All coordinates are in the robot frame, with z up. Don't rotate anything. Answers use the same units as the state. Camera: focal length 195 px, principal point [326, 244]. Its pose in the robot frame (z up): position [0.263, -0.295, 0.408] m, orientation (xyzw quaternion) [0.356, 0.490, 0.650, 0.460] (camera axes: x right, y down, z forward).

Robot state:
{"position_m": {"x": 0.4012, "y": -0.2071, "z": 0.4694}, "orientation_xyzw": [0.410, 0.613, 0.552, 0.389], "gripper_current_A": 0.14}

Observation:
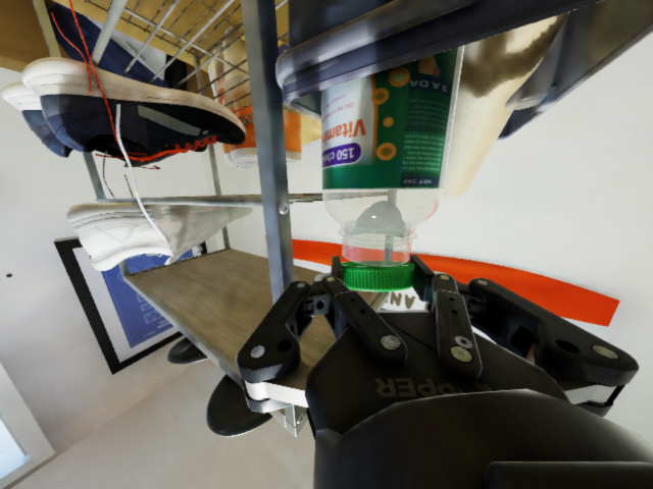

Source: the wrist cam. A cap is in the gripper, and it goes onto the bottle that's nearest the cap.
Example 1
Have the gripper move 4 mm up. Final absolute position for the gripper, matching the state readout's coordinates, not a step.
{"x": 0.4012, "y": -0.2071, "z": 0.4734}
